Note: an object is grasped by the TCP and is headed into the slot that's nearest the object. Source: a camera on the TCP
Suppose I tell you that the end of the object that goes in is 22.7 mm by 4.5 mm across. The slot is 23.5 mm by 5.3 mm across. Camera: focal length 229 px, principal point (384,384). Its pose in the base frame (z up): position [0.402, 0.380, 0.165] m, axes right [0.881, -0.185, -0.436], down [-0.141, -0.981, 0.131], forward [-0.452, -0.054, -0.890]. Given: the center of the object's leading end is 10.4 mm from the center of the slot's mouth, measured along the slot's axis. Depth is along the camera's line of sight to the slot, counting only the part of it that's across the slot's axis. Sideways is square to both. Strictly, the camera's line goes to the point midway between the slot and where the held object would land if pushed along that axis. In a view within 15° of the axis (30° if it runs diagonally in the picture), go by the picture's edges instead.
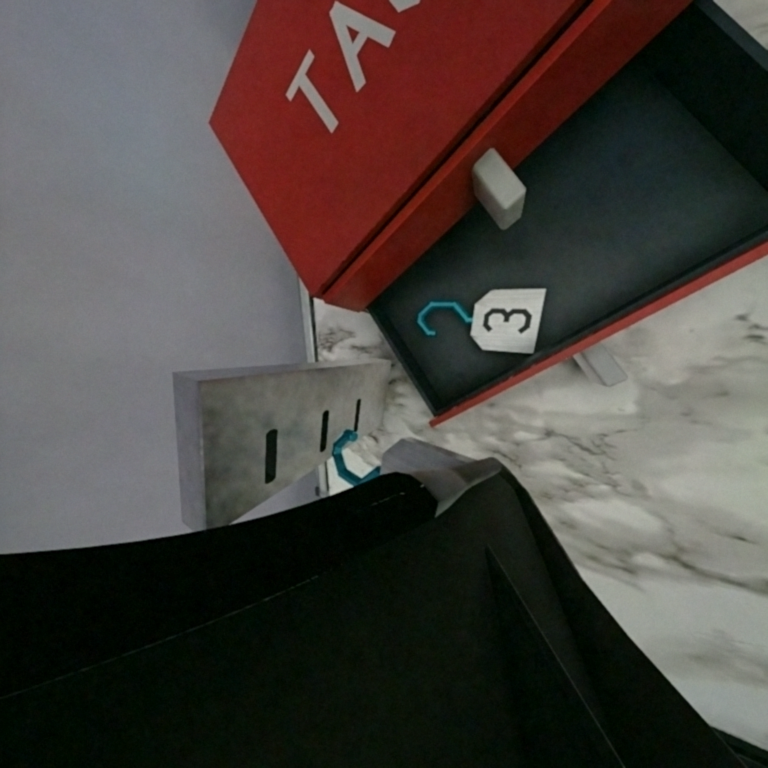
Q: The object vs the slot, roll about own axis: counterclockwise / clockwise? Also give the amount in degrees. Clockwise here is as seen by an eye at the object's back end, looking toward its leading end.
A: Clockwise, 10°
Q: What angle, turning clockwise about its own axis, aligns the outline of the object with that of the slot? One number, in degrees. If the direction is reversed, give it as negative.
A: -10
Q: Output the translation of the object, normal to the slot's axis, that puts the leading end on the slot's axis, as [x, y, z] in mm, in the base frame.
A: [1.4, 3.7, -3.9]
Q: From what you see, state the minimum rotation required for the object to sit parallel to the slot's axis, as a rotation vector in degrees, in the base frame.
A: [7, 19, -8]
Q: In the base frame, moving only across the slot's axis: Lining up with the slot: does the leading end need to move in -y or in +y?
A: +y
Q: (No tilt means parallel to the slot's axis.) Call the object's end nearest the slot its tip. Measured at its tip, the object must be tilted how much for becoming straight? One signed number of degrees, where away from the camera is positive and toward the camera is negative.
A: -22°
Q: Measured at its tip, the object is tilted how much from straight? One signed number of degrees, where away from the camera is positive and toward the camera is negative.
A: +22°
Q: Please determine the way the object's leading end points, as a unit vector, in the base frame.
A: [-0.92, 0.19, -0.35]
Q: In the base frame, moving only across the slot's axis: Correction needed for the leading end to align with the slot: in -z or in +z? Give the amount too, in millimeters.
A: -z, 4 mm
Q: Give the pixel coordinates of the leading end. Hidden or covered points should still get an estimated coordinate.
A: (335,447)
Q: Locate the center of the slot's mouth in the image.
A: (324,431)
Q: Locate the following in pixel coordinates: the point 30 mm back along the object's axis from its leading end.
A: (375,470)
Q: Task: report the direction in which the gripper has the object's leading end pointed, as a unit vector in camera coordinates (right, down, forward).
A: [-0.69, -0.10, 0.72]
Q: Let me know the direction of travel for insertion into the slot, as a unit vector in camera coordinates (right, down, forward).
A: [-0.89, -0.21, 0.41]
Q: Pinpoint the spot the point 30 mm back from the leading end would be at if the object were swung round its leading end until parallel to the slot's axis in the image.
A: (389,469)
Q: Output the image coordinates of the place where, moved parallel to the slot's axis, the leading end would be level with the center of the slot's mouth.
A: (318,441)
